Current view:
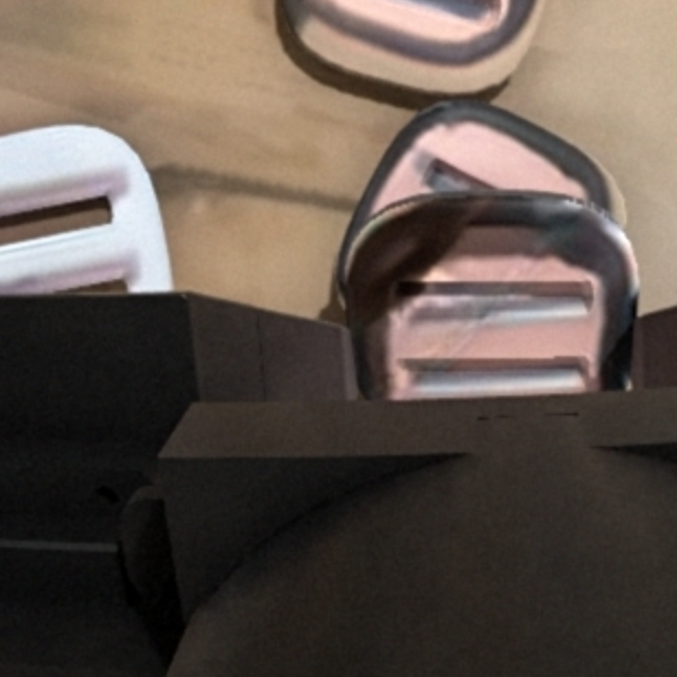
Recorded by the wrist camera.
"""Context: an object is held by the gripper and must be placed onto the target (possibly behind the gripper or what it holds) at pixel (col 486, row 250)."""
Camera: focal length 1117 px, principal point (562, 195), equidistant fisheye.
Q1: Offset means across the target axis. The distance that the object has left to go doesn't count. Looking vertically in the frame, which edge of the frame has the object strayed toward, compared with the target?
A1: The bottom edge

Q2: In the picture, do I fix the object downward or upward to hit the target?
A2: Fix it upward in the picture.

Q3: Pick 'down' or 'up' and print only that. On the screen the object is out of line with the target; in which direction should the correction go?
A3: up

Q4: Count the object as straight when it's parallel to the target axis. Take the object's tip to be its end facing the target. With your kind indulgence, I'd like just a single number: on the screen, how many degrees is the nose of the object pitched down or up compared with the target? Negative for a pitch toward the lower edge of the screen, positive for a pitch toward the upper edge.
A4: +27°

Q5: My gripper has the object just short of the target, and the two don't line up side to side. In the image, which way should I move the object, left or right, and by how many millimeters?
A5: Right, 1.4 mm

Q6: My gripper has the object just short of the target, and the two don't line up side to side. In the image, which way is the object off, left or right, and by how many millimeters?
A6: Left, 1.4 mm

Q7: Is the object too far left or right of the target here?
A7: left

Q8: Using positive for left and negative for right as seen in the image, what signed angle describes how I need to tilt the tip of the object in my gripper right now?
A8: 10°

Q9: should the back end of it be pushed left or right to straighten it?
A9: right

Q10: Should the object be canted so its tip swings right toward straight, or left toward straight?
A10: Left
